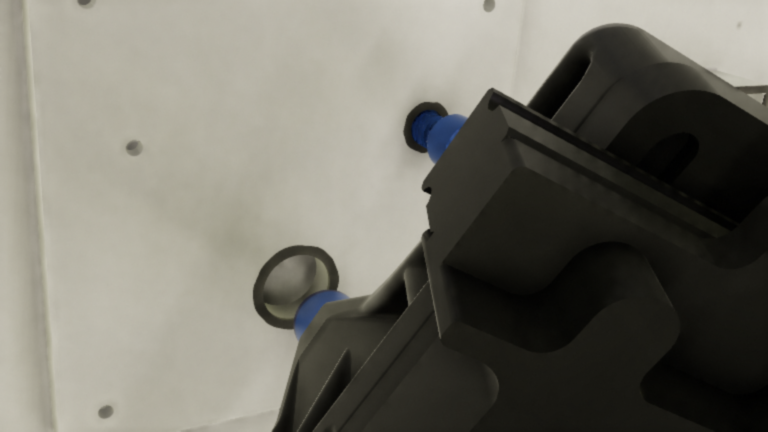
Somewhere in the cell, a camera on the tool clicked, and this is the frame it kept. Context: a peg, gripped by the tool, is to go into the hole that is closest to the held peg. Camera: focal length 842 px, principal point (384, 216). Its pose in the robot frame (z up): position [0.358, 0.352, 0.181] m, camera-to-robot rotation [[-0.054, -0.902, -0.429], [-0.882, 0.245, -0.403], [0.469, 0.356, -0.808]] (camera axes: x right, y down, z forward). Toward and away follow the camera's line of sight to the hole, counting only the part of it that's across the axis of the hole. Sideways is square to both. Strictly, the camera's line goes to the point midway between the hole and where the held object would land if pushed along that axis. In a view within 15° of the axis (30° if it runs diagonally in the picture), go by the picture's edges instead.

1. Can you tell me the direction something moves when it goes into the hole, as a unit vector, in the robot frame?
[0.00, 0.00, -1.00]

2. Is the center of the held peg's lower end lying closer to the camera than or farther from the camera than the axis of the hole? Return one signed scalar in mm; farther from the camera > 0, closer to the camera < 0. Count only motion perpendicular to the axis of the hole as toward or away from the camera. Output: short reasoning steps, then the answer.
Leading end at (326, 322), hole at (297, 288)
Gap along the axis ≈ 5.7 mm
Pushed straight in, it lands at (316, 311)
Its miss has a component of 30.5 px farther from the camera
Scale that way ≈ 3.36 px/mm
Offset = 30.5 / 3.36 = 9.1 mm
=> 9.1

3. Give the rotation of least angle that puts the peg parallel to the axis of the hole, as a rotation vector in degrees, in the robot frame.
[9, -15, 0]

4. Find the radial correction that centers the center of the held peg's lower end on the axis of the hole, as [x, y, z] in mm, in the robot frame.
[8.0, 4.3, 0.0]

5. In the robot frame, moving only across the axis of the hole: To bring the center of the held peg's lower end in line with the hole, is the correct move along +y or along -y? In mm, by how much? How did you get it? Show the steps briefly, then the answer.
Move right ≈ 0.3 mm, along [0.50, -0.86, 0.00]
Move farther from the camera ≈ -9.1 mm, along [-0.86, -0.50, 0.00]
y: 0.3 × -0.86 + -9.1 × -0.5 = 4.3 mm
=> +y, 4.3 mm

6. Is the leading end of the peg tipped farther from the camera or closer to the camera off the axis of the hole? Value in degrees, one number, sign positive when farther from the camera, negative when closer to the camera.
18

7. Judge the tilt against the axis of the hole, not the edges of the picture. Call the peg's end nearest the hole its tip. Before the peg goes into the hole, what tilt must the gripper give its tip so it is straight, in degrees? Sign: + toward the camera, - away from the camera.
+18°
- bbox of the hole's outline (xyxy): [263, 254, 330, 320]
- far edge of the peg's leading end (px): (347, 345)
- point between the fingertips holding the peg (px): (351, 334)
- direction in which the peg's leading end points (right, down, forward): [-0.30, -0.14, 0.94]
